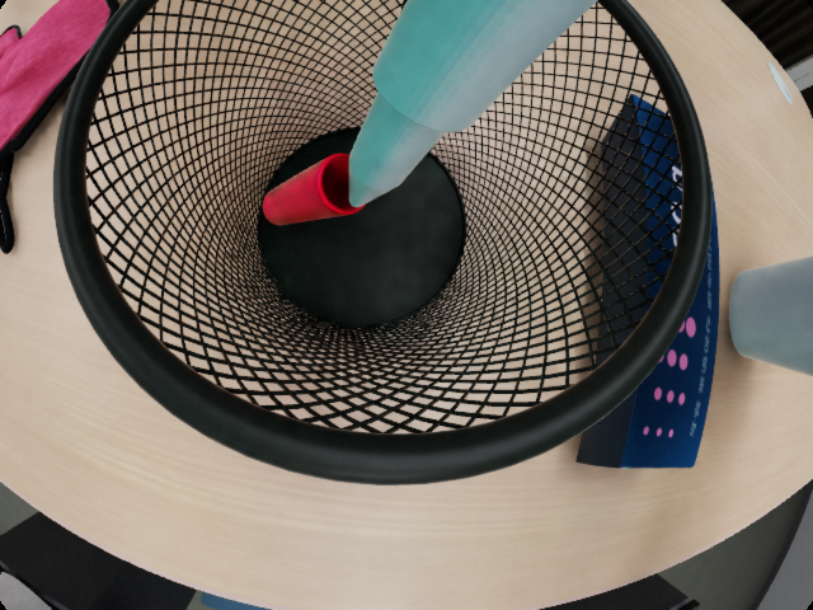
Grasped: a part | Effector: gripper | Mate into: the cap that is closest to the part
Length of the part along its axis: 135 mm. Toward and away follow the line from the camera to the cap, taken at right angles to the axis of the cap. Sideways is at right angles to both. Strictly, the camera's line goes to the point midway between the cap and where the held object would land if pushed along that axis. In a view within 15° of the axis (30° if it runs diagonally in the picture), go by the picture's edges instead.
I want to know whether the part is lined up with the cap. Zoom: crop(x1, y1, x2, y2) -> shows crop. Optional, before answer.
crop(270, 70, 550, 350)
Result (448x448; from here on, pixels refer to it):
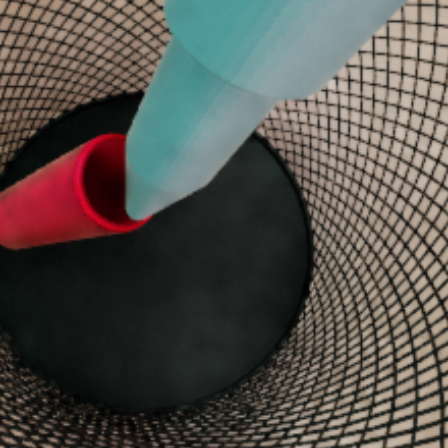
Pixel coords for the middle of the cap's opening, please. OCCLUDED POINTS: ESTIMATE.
(120, 181)
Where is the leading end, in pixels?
(136, 211)
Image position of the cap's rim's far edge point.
(154, 173)
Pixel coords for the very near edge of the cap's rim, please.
(84, 191)
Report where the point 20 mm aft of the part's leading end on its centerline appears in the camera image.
(187, 126)
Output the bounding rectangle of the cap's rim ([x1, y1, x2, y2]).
[82, 140, 155, 224]
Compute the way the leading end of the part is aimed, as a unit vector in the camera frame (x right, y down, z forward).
[-0.39, 0.20, 0.90]
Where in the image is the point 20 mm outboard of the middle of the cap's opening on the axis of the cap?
(205, 156)
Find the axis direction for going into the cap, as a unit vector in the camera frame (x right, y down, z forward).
[-0.69, -0.10, 0.72]
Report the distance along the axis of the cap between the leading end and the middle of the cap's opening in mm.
11.6 mm
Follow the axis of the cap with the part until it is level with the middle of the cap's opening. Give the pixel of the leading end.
(93, 222)
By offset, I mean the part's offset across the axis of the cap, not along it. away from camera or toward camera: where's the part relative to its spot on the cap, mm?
toward camera, 7.0 mm
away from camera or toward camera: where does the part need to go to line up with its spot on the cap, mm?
away from camera, 7.0 mm
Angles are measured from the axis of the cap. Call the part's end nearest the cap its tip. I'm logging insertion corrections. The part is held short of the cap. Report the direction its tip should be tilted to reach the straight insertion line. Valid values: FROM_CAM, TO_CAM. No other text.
TO_CAM
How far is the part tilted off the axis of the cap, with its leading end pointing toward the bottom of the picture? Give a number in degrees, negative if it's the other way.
24
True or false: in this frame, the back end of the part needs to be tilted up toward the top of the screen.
False
